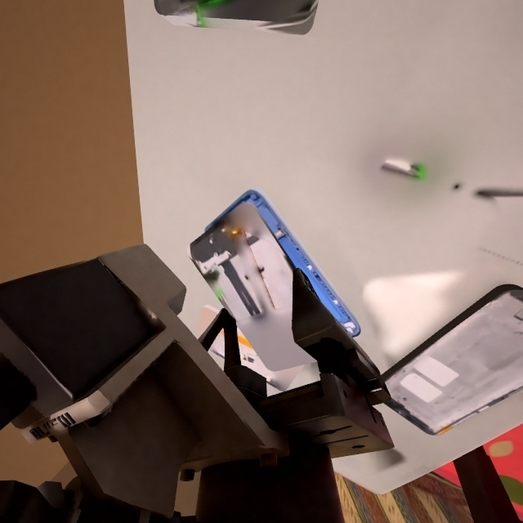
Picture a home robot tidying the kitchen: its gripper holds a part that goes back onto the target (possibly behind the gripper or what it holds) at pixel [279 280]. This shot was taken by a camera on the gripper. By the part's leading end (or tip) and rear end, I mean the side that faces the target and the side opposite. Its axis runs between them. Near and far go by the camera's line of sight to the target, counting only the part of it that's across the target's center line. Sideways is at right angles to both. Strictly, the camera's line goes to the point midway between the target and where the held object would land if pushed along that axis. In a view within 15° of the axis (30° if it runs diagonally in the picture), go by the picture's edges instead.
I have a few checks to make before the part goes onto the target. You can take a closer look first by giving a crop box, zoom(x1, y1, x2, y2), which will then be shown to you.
zoom(160, 150, 440, 430)
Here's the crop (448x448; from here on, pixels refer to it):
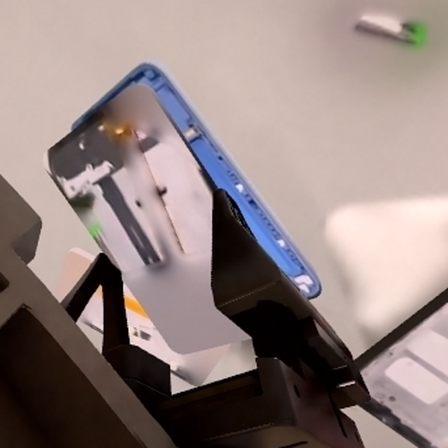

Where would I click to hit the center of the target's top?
(191, 208)

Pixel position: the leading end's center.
(167, 234)

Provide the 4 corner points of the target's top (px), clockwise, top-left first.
(65, 130), (148, 50), (329, 294), (222, 325)

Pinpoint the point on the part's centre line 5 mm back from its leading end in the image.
(165, 239)

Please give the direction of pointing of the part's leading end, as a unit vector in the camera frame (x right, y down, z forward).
[0.22, -0.31, 0.92]

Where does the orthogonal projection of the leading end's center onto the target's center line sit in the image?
(173, 240)

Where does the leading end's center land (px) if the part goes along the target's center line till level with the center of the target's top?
(186, 203)

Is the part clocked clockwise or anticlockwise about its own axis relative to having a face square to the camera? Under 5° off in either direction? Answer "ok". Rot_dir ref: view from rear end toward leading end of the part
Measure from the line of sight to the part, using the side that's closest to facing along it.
clockwise

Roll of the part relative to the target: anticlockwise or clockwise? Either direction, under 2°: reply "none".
clockwise

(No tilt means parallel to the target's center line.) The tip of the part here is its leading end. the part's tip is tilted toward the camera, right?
no

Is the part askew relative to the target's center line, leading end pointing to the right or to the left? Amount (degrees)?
left, 4°

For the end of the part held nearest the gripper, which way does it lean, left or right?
right

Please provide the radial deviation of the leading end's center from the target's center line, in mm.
4.3 mm
